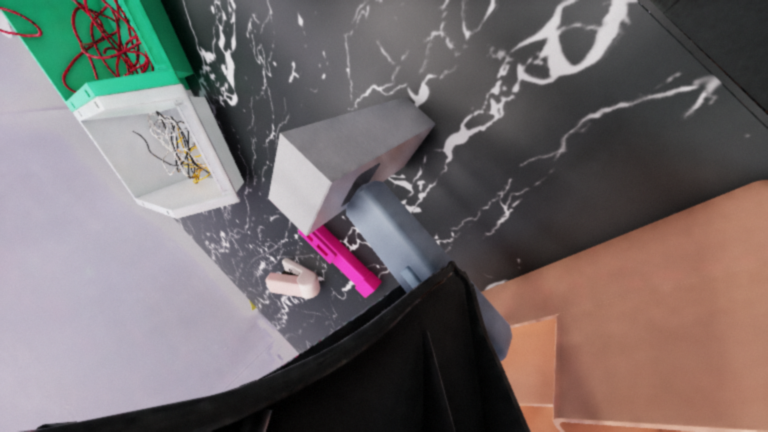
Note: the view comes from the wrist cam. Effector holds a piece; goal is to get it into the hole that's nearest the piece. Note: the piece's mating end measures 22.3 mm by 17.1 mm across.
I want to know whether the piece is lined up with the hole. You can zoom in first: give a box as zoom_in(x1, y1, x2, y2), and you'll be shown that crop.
zoom_in(290, 120, 480, 310)
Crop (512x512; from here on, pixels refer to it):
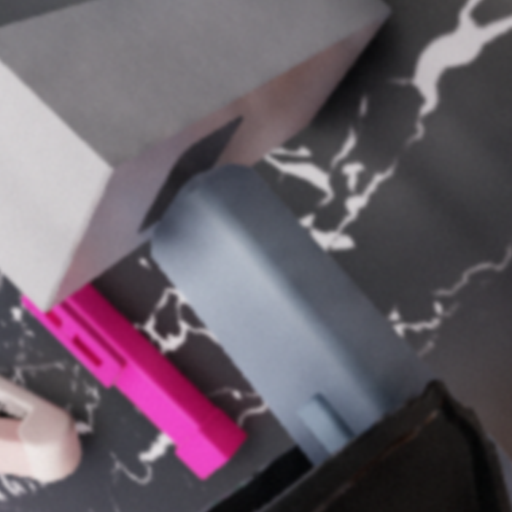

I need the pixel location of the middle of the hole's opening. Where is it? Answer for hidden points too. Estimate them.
x=189, y=176

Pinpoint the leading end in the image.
x=191, y=199

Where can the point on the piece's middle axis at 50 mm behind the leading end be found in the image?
x=365, y=409

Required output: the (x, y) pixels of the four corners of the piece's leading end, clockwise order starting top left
x=186, y=174, x=241, y=155, x=196, y=220, x=142, y=242

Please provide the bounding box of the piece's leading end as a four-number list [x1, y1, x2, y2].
[142, 155, 241, 242]

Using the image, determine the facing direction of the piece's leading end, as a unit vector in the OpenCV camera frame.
[-0.63, -0.75, 0.18]

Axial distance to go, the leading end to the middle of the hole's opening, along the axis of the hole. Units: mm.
1.1 mm

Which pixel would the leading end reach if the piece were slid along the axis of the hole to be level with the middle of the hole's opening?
x=187, y=195

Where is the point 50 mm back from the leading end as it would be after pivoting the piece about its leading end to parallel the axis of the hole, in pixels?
x=385, y=384

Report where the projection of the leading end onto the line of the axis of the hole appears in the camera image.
x=193, y=180

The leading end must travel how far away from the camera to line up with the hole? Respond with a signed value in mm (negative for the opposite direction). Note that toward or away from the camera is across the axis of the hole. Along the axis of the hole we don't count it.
-10.1

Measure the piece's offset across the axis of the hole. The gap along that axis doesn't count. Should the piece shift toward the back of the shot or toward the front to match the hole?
Toward the front

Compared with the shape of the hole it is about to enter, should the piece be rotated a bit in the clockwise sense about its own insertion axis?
No

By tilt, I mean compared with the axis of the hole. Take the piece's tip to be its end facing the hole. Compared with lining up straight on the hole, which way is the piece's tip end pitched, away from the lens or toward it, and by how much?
Away from the lens, 7°

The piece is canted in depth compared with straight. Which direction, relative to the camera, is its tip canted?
Away from the camera

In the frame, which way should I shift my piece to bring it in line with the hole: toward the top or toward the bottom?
top

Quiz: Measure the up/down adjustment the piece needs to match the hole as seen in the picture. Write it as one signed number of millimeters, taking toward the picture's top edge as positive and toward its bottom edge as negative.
+2.8 mm
